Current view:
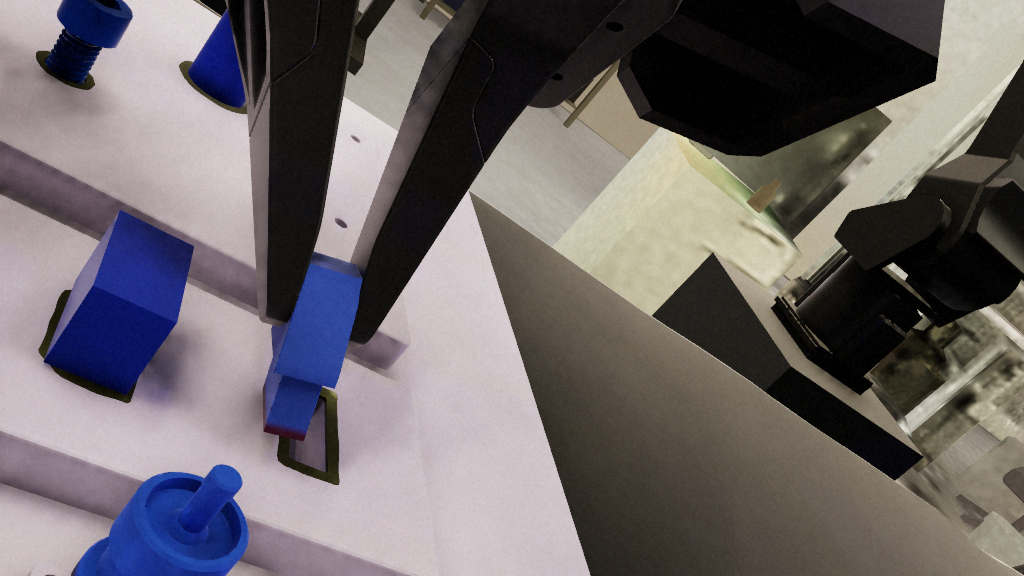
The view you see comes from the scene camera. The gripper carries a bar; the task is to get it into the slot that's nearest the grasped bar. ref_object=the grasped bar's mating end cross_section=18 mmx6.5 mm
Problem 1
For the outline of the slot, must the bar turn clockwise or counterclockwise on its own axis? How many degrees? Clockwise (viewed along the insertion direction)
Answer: Counterclockwise, 5°
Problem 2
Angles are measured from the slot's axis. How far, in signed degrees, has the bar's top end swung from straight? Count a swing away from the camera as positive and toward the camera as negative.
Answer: +12°
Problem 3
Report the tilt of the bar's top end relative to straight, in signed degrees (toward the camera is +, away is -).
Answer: -12°
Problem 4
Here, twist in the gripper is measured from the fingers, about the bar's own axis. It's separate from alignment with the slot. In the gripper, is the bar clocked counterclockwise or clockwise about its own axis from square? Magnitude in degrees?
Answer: 0°
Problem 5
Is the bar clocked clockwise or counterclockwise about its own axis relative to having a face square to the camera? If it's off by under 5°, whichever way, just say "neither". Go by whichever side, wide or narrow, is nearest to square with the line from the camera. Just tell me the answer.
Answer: Counterclockwise
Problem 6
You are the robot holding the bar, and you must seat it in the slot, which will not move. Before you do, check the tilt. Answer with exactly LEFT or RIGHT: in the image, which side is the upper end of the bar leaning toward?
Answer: LEFT
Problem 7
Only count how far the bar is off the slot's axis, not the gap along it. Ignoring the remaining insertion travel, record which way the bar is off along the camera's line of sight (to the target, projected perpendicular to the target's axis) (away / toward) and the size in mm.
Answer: Toward, 8 mm
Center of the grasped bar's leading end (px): (281, 413)
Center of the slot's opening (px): (309, 426)
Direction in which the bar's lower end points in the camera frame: [-0.36, 0.92, 0.16]
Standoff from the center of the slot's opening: 4 mm
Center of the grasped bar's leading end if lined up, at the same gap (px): (321, 411)
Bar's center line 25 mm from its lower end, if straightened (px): (369, 305)
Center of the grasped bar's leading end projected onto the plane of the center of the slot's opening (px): (269, 429)
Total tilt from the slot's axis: 22°
